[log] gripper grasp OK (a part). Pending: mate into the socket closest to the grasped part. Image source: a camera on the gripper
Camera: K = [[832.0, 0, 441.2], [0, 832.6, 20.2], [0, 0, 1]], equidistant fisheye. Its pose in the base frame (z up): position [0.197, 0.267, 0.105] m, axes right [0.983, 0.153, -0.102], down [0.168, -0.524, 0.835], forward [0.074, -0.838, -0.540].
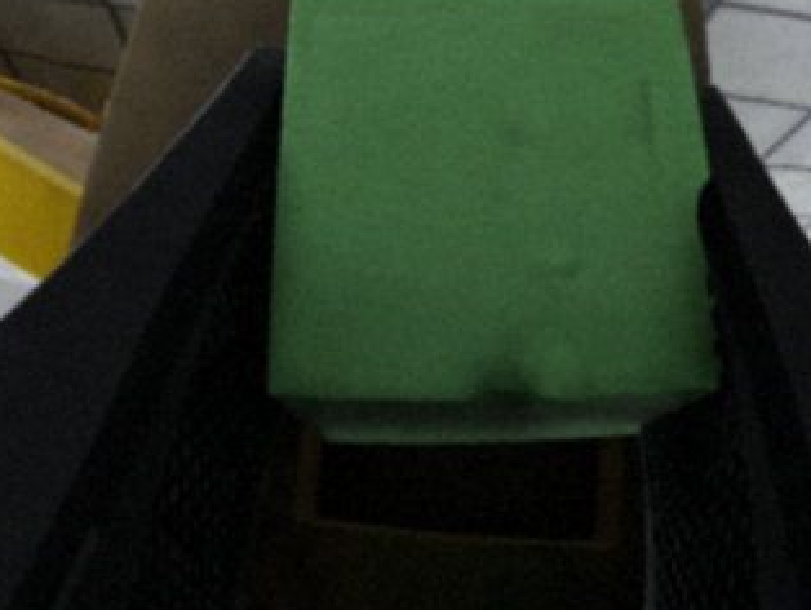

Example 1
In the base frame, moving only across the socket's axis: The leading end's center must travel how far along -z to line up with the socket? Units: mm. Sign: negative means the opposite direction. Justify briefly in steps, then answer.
Move right ≈ -1.6 mm, along [0.98, 0.16, -0.10]
Move toward the bottom of the picture ≈ 10.3 mm, along [0.10, 0.02, 0.99]
z: -1.6 × -0.1 + 10.3 × 0.99 = 10.4 mm
Answer: -10.4

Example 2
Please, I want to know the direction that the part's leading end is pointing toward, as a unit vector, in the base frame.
[0.15, -0.99, 0.02]

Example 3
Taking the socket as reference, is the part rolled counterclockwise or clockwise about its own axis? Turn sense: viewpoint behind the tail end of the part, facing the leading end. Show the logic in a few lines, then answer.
Across its leading end, its midline runs from [331, 288] to [628, 281]
Matched to the socket, that would run from [332, 273] to [629, 296]
So it's rolled about 6° counterclockwise
Answer: Counterclockwise

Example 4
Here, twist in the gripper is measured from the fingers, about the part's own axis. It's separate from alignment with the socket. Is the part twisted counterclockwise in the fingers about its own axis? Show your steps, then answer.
Across its leading end, its midline runs from [331, 288] to [628, 281]
Square in the fingers, that would run from [332, 272] to [629, 297]
So it's rolled about 6° counterclockwise
Answer: Yes

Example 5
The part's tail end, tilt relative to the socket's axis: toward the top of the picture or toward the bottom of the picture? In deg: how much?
Up, 1 degree

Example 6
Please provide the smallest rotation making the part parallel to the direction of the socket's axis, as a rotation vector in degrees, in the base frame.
[1, 0, 0]

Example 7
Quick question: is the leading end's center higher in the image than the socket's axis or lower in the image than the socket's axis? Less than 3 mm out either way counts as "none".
Higher

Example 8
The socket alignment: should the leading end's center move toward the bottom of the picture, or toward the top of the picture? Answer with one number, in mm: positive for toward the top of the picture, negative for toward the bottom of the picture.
-10.3

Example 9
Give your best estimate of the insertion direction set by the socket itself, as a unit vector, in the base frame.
[0.16, -0.99, 0.00]

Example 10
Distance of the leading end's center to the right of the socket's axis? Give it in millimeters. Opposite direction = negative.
1.6

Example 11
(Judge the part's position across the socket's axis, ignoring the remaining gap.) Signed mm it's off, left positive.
-1.6 mm
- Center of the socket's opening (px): [468, 378]
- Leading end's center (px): [481, 287]
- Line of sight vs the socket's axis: 8 degrees
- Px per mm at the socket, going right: 9.3
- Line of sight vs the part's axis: 16 degrees
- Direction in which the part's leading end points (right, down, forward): [0.00, 0.56, 0.83]
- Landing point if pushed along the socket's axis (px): [481, 288]
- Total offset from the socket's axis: 10.4 mm
